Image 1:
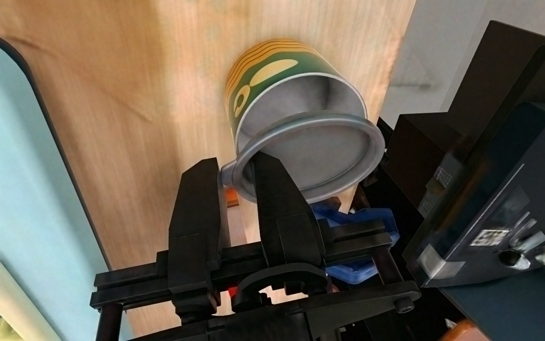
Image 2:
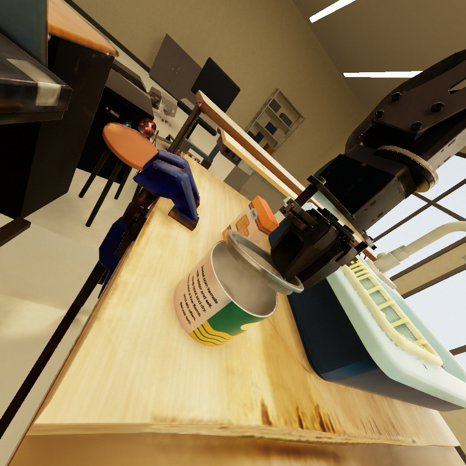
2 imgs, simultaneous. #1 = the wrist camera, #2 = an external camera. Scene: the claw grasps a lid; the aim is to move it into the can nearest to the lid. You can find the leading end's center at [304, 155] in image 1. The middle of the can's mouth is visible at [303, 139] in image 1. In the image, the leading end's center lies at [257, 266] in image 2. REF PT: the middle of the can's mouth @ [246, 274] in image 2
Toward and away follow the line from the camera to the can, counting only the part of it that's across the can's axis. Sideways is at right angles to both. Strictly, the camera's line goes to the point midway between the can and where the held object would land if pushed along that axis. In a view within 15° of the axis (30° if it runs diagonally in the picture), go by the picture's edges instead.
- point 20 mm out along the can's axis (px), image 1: [317, 164]
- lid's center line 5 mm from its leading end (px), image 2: [261, 260]
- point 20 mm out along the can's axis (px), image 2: [265, 258]
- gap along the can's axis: 9.9 mm
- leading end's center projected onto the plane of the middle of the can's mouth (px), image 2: [248, 273]
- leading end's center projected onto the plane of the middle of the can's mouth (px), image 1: [297, 143]
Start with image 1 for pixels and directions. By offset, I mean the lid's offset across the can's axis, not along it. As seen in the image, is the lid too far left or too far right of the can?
Too far left
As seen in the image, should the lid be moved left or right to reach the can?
Right
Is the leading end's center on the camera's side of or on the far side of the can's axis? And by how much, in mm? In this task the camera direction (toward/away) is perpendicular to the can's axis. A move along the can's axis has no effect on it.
0.4 mm to the far side
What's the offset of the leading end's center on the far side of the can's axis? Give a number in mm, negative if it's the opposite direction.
0.4
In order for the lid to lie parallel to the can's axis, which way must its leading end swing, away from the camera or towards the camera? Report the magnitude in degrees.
16° away
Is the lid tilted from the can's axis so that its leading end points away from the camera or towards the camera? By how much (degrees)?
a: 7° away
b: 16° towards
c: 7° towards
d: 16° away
b
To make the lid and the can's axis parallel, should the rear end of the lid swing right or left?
right
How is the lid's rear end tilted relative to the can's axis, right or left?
left
